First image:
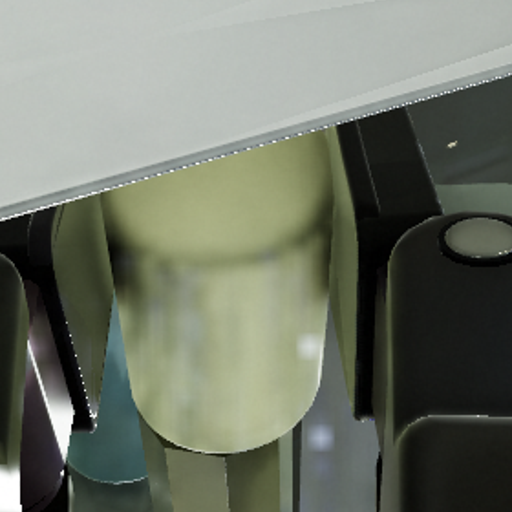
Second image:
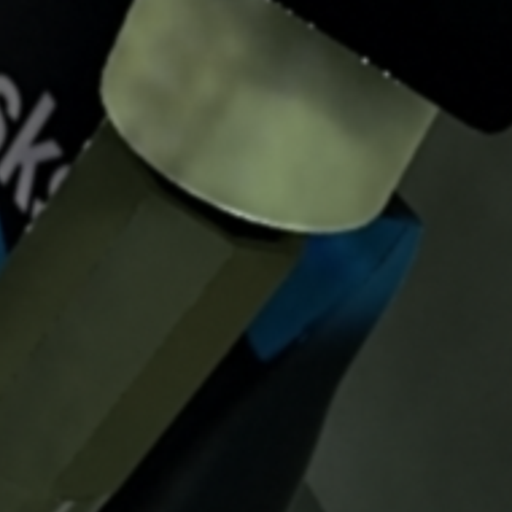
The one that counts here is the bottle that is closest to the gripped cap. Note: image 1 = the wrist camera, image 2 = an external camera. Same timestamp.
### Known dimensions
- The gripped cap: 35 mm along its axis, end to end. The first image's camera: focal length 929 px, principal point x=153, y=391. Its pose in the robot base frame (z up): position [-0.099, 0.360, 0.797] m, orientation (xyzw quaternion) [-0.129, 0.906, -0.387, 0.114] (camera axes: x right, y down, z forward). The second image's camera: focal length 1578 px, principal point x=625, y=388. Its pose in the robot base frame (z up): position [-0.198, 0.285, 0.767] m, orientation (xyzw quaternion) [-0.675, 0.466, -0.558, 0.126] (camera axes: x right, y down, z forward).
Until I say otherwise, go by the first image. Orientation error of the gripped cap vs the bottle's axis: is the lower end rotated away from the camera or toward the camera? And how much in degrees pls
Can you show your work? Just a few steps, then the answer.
Lower end at x=225, y=377
30 mm back along its center line: x=212, y=207
If it were straight, that would be at x=210, y=174
The difference has a component of 27.9 px toward the camera
At about 4.84 px/mm, that's 27.9 / 4.84 = 5.8 mm
Its upper end leans asin(5.8 / 30) = 11° that way, so its lower end points away from the camera
Answer: 11° away
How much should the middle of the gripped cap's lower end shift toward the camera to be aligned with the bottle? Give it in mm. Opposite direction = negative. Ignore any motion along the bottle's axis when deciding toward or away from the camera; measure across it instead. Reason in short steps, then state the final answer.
The first image: lower end at x=225, y=377, bottle at x=214, y=401
The second image: lower end at x=243, y=148, bottle at x=212, y=173
Let g be the gap along the axis, d the offset away from the first image's camera, and s the offset to the right in the first image
s ≈ 1.7 mm
In the first image it looks 3.1 mm out along the axis: 0.73 g + 0.69 d - 0.01 s = 3.1
In the second image it looks 0.8 mm across the axis (right is positive): 0.92 d + 0.4 s = 0.8
Solving: g = 4.1 mm, d = 0.1 mm
Answer: 0.1
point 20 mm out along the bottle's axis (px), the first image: x=203, y=281
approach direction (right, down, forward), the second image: [-0.64, 0.69, 0.34]
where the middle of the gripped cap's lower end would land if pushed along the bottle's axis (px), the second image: x=216, y=184
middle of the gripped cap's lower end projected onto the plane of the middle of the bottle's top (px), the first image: x=227, y=400
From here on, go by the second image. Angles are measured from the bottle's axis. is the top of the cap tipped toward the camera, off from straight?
yes
